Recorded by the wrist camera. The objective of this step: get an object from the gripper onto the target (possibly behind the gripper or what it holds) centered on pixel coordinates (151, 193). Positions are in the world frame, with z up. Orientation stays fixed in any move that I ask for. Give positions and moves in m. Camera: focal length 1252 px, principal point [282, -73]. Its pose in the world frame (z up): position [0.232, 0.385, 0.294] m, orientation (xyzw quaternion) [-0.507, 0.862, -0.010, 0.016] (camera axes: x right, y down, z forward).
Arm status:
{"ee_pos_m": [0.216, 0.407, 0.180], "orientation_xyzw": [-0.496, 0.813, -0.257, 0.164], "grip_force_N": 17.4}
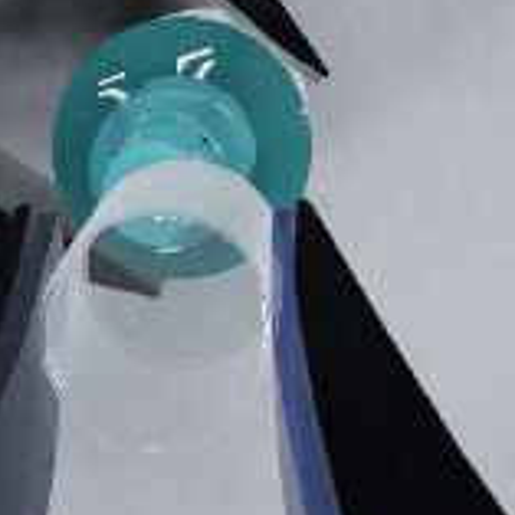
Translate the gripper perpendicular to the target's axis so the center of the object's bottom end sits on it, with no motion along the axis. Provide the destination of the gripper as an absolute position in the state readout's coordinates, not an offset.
[0.219, 0.416, 0.180]
